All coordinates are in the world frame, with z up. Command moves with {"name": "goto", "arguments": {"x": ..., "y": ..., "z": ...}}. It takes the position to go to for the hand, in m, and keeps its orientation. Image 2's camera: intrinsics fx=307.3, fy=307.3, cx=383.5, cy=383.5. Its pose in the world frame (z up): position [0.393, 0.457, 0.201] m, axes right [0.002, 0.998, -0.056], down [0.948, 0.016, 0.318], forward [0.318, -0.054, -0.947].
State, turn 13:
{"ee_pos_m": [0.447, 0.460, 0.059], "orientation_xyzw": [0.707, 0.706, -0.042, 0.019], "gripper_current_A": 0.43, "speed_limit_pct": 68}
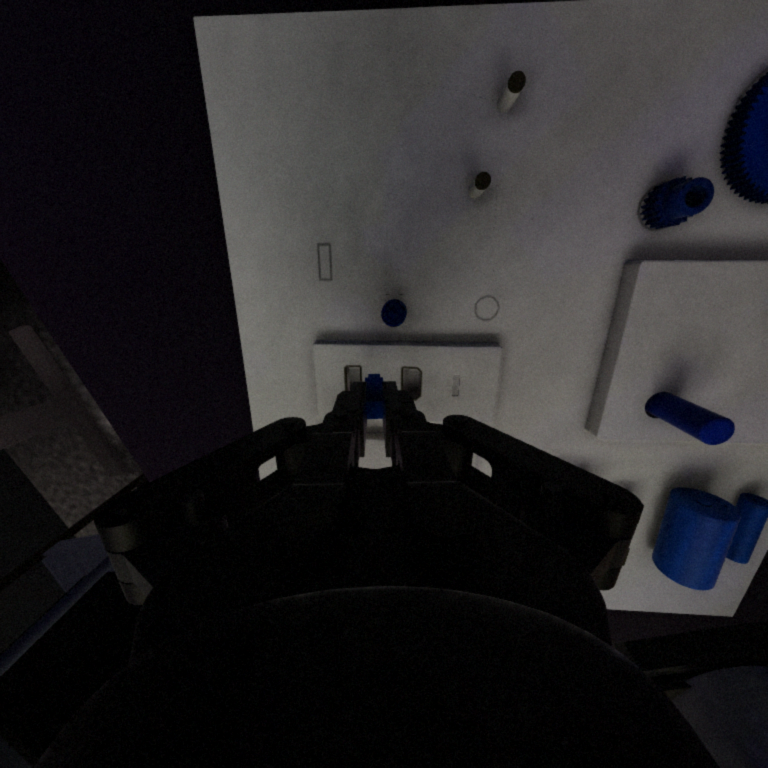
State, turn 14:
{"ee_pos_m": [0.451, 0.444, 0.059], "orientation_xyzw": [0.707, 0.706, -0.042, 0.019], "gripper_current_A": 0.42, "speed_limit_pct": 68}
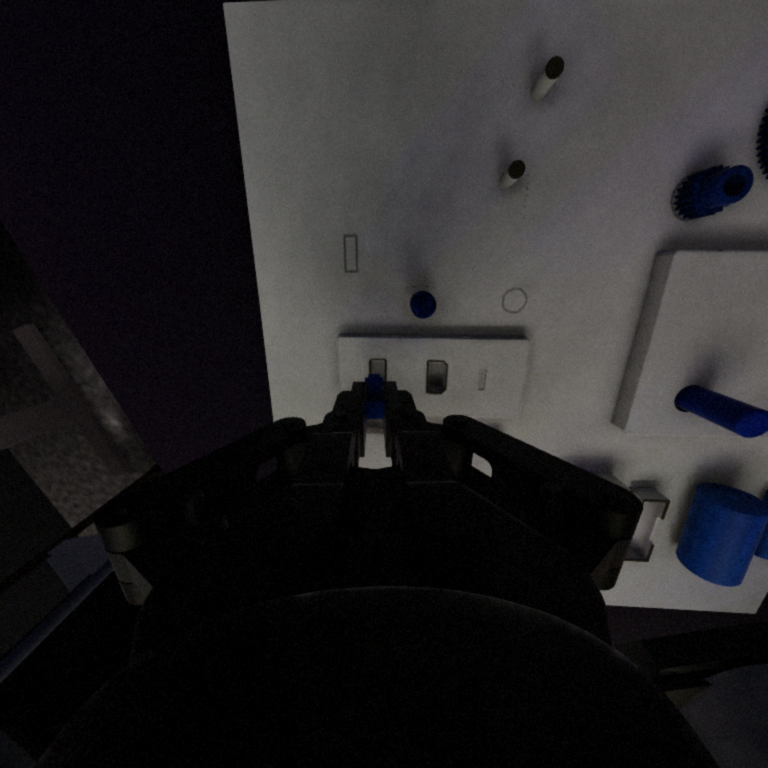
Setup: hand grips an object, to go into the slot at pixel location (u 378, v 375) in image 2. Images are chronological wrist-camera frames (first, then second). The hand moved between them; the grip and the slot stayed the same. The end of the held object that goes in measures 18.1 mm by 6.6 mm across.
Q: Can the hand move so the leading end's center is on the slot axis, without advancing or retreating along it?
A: {"name": "goto", "arguments": {"x": 0.451, "y": 0.444, "z": 0.059}}

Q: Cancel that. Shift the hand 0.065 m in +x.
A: {"name": "goto", "arguments": {"x": 0.516, "y": 0.444, "z": 0.059}}

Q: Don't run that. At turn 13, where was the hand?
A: [0.447, 0.460, 0.059]
